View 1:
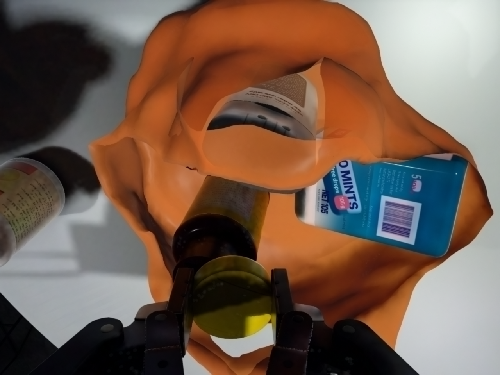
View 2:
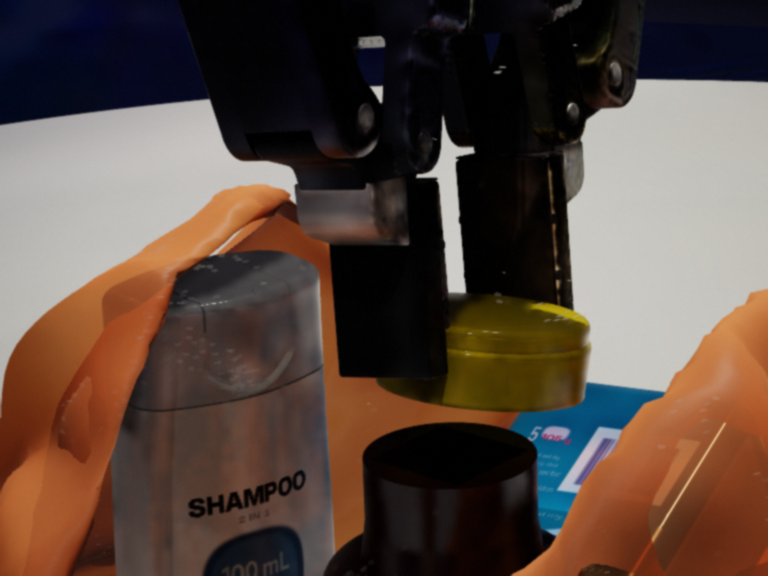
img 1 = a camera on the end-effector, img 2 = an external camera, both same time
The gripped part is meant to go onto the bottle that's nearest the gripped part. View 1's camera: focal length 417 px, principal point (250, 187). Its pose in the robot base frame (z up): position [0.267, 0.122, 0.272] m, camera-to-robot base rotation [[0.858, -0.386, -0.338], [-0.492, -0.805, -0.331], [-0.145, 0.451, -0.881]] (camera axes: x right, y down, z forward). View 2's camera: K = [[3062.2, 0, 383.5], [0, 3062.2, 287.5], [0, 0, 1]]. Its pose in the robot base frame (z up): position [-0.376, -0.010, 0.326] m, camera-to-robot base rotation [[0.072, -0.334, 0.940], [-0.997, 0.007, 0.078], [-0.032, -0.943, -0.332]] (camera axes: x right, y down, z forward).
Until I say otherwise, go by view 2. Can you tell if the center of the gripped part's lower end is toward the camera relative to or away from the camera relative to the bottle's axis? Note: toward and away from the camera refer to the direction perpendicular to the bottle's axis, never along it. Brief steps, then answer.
View 2: leading end at (480, 388), bottle at (449, 454)
View 1: leading end at (232, 288), bottle at (202, 281)
Let g be the gap along the axis, d the offset away from view 2's camera, and s the offset to the right in view 2
s ≈ 6.1 mm
In view 2 it looks 12.5 mm out along the axis: 0.92 g + 0.38 d = 12.5
In view 1 it looks -2.0 mm out along the axis: 0.67 g - 0.58 d + 0.46 s = -2.0
Solving: g = 6.9 mm, d = 16.2 mm
Final answer: Away

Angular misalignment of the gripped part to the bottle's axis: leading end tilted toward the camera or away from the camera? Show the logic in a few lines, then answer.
If it were straight, the gripped part would be seen about 69° from end-on
It's seen about 78° from end-on
Its back end leans 78 - 69 = 9° away from the camera, so its leading end points toward the camera
Final answer: Toward

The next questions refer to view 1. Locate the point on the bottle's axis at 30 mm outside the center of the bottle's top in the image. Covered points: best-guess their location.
(186, 324)

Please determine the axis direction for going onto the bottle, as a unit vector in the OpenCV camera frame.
[0.14, -0.45, 0.88]

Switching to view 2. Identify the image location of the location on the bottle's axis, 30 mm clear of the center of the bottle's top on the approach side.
(445, 303)

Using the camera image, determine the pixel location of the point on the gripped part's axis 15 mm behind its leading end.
(486, 311)

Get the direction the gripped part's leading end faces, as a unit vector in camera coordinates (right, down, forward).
[-0.08, 0.98, 0.18]

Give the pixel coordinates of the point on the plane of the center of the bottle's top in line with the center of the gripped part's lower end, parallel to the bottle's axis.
(481, 421)

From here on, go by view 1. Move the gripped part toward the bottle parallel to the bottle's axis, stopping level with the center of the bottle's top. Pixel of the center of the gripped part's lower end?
(234, 279)
